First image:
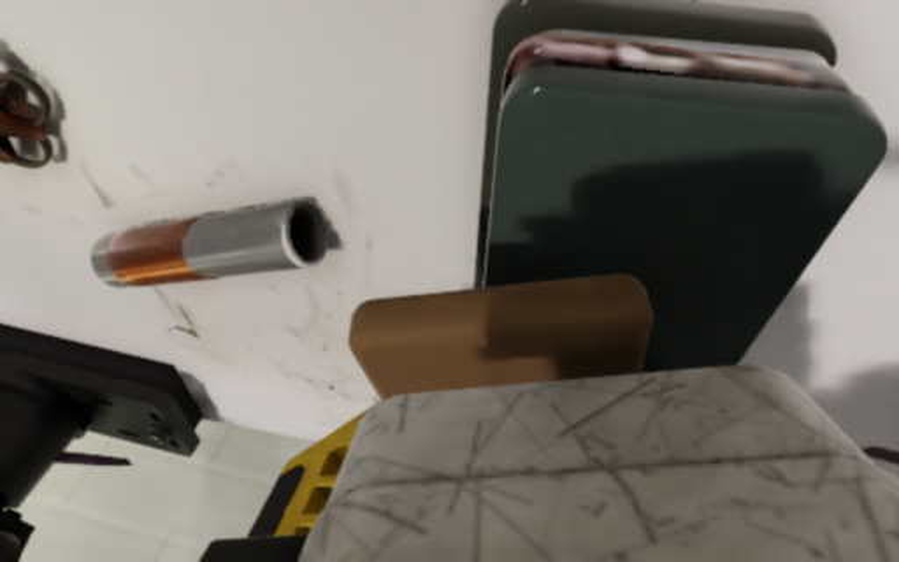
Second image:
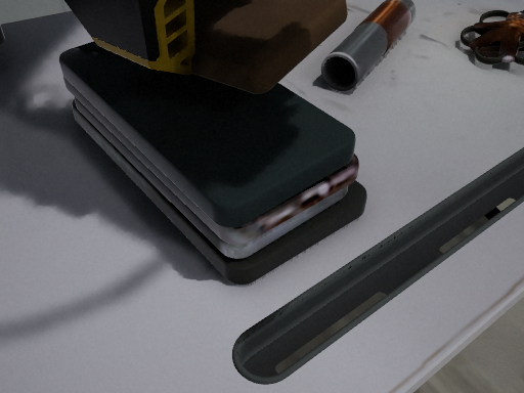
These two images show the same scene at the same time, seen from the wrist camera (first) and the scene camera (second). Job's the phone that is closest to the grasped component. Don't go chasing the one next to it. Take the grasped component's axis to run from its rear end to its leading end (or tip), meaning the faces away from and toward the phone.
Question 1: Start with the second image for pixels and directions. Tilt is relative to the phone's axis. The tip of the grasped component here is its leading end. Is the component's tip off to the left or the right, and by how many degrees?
The right, 14.2°
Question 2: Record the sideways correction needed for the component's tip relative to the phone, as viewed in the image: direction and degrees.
Left, 14.2°
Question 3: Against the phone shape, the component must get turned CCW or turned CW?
CW
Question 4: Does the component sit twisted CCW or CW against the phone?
It sits twisted 10.6° CCW.
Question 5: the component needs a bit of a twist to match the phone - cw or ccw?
cw
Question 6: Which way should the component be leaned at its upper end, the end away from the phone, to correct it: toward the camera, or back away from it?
Back away from it
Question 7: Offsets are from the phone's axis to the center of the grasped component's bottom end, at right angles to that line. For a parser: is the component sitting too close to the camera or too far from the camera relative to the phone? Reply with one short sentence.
It is too far from the camera.
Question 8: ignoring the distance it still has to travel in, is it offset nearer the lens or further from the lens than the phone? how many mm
further from the lens, 15 mm
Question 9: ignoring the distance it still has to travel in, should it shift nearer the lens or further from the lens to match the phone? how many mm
nearer the lens, 15 mm
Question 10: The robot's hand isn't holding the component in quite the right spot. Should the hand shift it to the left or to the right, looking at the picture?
It should shift it to the left.
